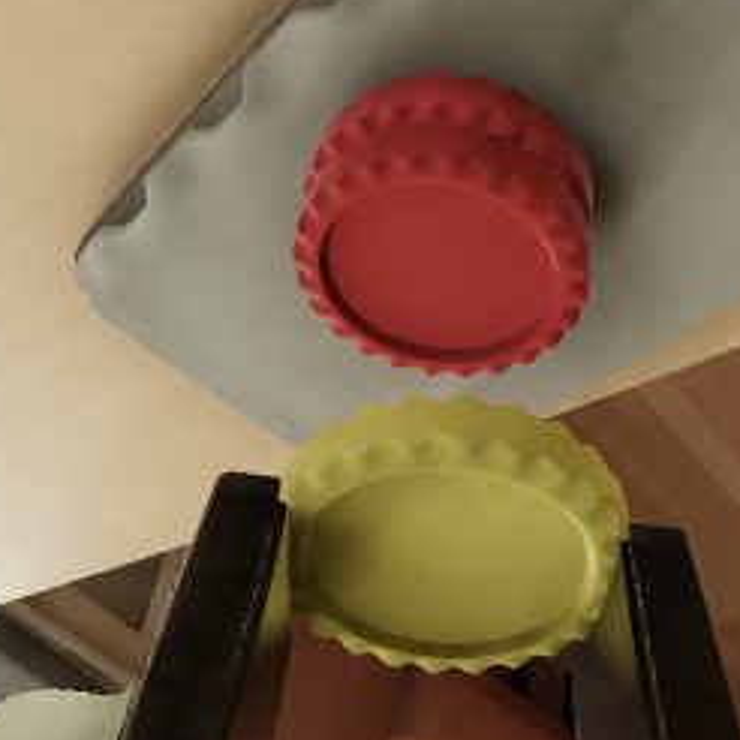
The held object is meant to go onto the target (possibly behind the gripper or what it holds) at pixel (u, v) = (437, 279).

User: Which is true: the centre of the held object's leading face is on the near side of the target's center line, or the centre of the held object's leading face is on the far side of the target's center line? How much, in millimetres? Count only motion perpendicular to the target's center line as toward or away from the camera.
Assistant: Far side, 3.4 mm

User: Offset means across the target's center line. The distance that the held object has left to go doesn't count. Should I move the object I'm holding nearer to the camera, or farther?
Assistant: I should move it nearer.

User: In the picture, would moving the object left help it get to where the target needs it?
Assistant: Yes

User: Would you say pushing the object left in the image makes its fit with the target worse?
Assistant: No

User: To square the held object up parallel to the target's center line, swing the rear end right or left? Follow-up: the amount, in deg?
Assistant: Left, 3°

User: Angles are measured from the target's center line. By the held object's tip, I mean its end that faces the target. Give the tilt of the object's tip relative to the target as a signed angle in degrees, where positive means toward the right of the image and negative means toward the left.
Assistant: -3°

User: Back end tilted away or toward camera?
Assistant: toward

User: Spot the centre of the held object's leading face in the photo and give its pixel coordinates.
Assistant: [450, 524]

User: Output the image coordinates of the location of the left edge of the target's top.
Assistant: [289, 254]

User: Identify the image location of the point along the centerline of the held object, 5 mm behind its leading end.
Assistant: [447, 566]

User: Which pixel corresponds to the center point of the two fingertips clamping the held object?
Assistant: [444, 567]

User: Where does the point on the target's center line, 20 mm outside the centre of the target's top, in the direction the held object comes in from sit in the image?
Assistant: [408, 427]

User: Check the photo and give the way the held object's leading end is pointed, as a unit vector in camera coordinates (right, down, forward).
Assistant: [0.02, -0.60, 0.80]

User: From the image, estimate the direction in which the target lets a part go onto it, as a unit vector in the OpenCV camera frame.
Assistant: [0.10, -0.71, 0.70]

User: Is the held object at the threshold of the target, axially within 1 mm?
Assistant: No

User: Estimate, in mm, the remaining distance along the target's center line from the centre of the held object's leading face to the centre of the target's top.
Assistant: 27.5 mm

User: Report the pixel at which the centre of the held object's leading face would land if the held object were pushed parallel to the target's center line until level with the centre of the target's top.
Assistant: [482, 310]

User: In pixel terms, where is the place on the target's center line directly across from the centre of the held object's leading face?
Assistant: [395, 494]

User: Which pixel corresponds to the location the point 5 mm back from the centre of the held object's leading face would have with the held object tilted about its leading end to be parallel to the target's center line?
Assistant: [443, 571]
